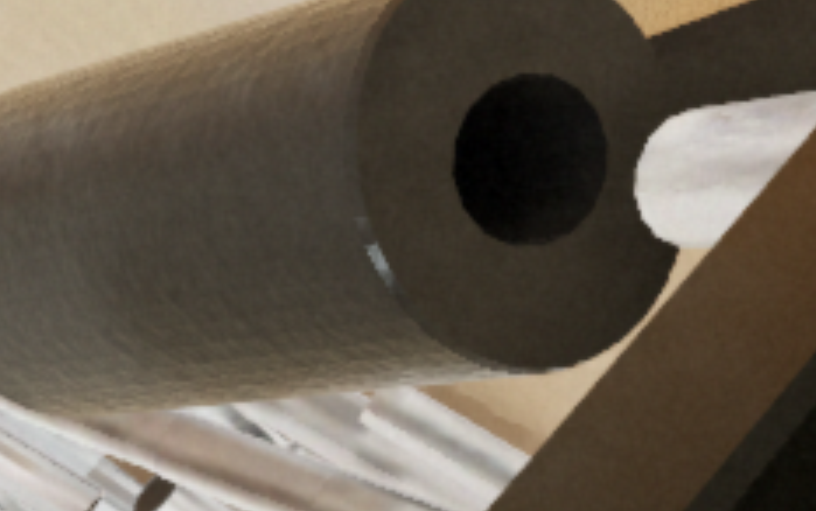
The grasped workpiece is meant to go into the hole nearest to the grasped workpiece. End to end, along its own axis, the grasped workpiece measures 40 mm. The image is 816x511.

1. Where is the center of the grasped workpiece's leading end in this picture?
(697, 178)
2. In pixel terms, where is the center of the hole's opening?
(532, 159)
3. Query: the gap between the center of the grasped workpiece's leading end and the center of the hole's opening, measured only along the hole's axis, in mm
13 mm
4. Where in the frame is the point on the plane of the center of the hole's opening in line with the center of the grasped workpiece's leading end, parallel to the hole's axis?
(486, 214)
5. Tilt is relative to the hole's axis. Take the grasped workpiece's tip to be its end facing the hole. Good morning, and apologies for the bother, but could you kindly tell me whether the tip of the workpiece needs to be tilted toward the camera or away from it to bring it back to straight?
Toward
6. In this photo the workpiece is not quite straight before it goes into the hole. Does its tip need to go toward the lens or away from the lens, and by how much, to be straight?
Toward the lens, 4°
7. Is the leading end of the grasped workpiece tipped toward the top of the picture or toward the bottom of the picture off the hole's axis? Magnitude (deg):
up, 3°
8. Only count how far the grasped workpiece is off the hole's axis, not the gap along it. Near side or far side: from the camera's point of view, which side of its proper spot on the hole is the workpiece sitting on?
Near side
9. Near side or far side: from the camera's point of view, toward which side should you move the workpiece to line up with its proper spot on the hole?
Far side
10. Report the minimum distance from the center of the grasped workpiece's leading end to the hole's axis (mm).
3 mm
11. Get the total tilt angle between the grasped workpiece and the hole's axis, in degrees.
5°
